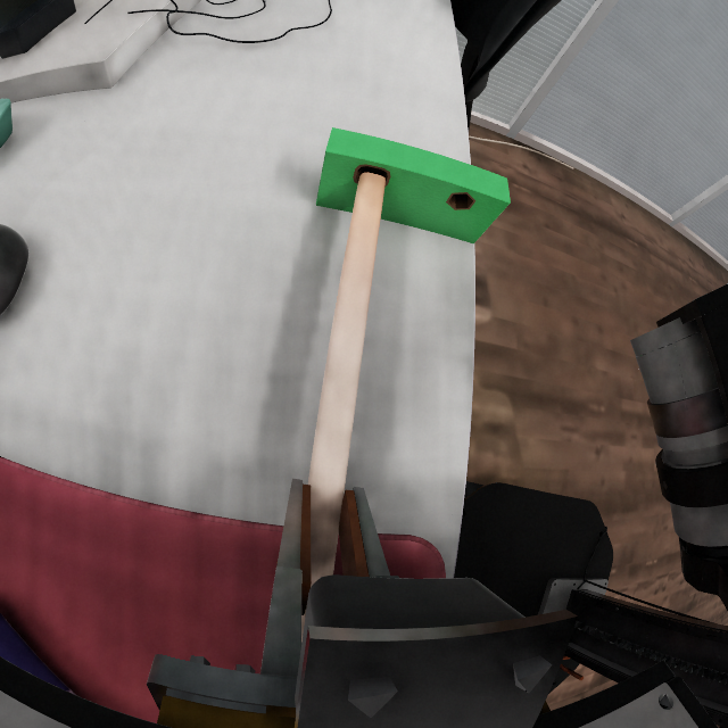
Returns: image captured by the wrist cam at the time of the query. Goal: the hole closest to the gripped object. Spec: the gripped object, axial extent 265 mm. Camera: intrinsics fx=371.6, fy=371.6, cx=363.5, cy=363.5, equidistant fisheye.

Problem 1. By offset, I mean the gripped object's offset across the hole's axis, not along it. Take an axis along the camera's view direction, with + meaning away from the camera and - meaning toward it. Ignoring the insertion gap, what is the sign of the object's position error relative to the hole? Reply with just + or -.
+
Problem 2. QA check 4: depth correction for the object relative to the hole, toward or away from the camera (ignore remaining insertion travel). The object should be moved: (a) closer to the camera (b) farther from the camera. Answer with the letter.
a
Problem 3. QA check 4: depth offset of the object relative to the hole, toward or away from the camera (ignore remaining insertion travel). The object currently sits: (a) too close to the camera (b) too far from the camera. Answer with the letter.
b
